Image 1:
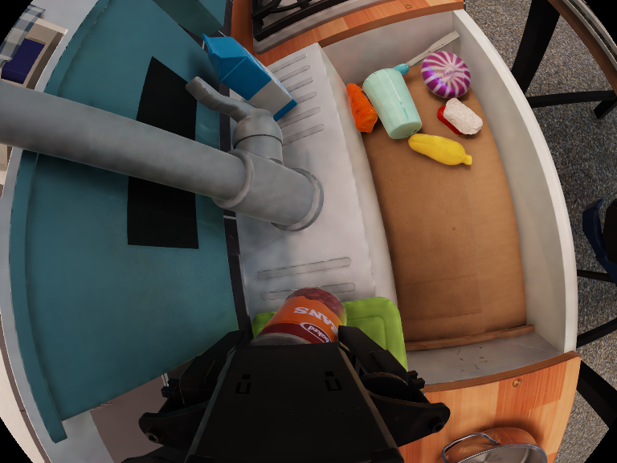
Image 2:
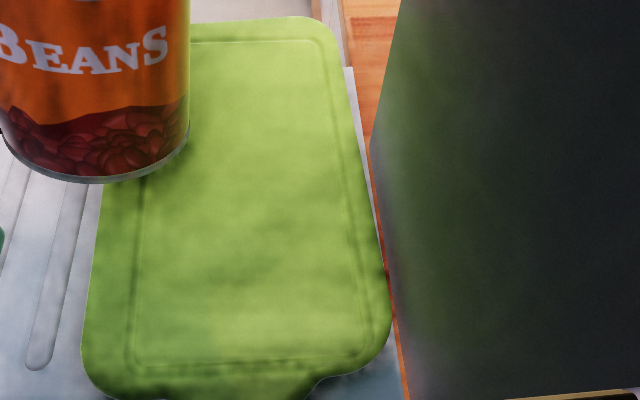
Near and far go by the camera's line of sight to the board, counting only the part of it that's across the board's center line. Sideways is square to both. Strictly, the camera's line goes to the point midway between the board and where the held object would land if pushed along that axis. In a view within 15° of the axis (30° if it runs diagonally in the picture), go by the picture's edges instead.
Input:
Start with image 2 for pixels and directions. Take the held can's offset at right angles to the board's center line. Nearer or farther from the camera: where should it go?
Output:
nearer

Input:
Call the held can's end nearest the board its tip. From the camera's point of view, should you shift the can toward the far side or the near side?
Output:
The near side

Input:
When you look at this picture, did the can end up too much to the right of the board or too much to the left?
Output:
left

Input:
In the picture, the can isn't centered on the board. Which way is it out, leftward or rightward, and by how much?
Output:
Leftward, 26.6 mm

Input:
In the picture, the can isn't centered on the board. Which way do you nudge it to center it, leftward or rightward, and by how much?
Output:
Rightward, 26.6 mm

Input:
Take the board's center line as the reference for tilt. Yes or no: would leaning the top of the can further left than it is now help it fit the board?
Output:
yes

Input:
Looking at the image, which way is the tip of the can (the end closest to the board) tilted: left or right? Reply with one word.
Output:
left

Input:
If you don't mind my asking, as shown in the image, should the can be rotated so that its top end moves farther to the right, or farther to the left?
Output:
Its top end should move 17° farther to the left.

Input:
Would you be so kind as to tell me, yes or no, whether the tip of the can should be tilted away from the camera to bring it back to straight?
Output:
Yes

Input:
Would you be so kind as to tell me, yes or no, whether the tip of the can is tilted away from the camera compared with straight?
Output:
No
